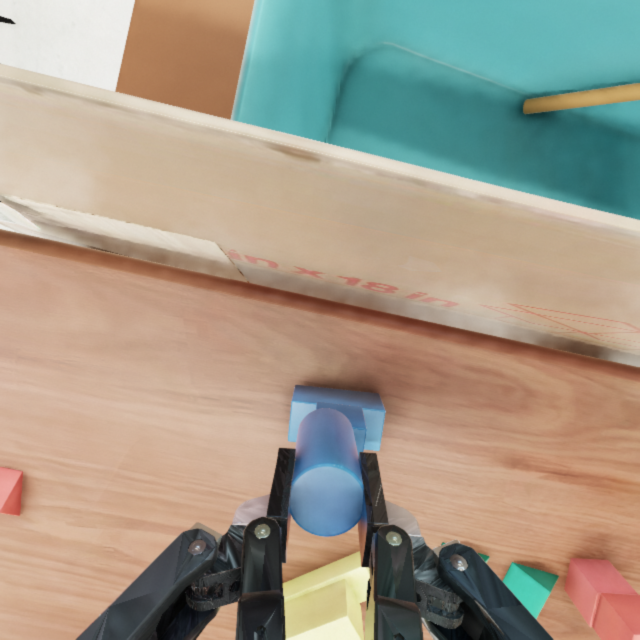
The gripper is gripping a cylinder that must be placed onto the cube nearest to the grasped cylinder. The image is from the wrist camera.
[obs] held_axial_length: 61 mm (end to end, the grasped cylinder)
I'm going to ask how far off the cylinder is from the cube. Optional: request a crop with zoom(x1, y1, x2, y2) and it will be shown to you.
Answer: zoom(230, 320, 470, 560)
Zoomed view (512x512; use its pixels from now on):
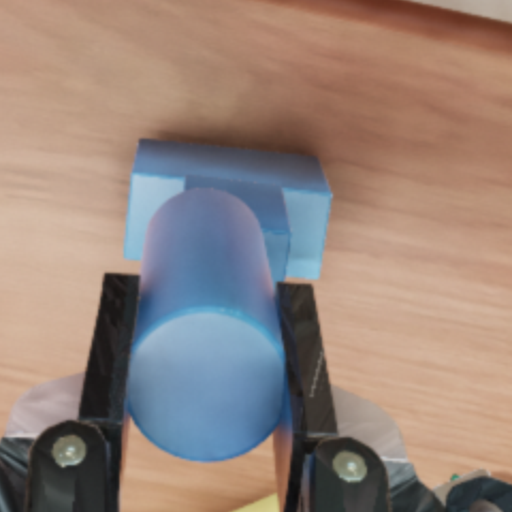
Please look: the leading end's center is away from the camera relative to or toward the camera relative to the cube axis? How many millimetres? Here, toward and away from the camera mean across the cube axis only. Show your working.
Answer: Leading end at (203, 243), cube at (230, 278)
Gap along the axis ≈ 5.4 mm
Pushed straight on, it lands at (203, 233)
Its miss has a component of 46.2 px toward the camera
Scale that way ≈ 3.52 px/mm
Offset = 46.2 / 3.52 = 13.1 mm
Answer: 13.1 mm toward
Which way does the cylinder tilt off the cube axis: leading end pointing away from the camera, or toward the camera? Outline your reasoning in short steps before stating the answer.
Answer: If it were straight, the cylinder would be seen about 29° from end-on
It's seen about 23° from end-on
Its rear end leans 29 - 23 = 6° toward the camera, so its leading end points away from the camera
Answer: Away
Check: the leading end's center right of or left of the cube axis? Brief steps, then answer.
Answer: Leading end at (203, 243), cube at (230, 278)
Gap along the axis ≈ 5.4 mm
Pushed straight on, it lands at (203, 233)
Its miss has a component of 24.8 px left
Scale that way ≈ 3.85 px/mm
Offset = 24.8 / 3.85 = 6.4 mm
Answer: Left
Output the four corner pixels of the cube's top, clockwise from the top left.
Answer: (181, 219), (293, 232), (277, 336), (168, 323)
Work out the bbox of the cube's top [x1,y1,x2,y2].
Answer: [168, 219, 293, 336]
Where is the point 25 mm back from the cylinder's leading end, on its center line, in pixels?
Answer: (204, 290)
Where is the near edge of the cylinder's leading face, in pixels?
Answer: (201, 186)
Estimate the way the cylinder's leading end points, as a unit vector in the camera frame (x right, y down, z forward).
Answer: [0.01, -0.11, 0.99]
